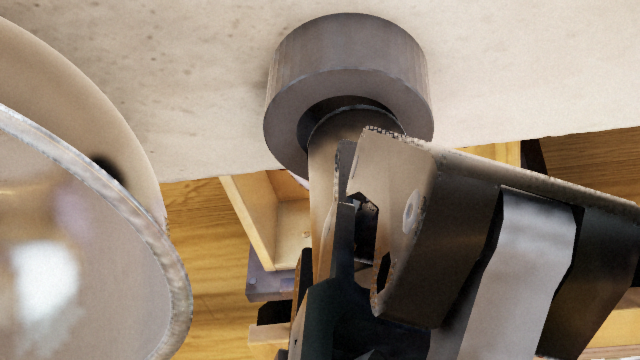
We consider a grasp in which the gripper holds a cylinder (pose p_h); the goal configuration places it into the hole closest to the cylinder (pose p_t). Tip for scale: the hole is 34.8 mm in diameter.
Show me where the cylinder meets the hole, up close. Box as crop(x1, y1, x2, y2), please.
crop(270, 30, 470, 230)
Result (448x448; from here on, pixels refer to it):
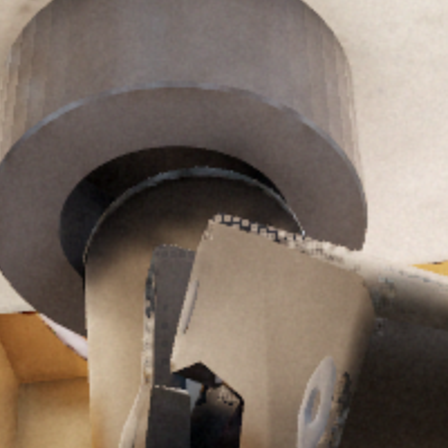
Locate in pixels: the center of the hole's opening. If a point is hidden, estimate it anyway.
[174, 232]
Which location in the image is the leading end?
[195, 268]
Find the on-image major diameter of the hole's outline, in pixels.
233
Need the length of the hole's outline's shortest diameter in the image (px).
163
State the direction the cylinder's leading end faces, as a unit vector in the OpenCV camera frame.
[-0.04, -0.52, 0.85]
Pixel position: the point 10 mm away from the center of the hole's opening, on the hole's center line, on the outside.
[174, 281]
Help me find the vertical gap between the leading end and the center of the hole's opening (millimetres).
7.1
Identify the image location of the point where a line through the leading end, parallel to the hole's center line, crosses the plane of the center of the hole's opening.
[194, 234]
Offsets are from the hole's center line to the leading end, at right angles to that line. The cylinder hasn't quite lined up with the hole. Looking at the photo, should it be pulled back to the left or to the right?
It should be pulled back to the left.
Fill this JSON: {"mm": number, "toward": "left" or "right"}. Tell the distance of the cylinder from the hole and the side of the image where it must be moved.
{"mm": 3.0, "toward": "left"}
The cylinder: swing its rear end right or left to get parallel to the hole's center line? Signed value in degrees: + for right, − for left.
-5
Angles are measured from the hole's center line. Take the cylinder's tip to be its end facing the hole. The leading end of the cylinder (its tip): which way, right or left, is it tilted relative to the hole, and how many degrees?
Left, 5°
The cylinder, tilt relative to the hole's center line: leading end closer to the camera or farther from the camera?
farther
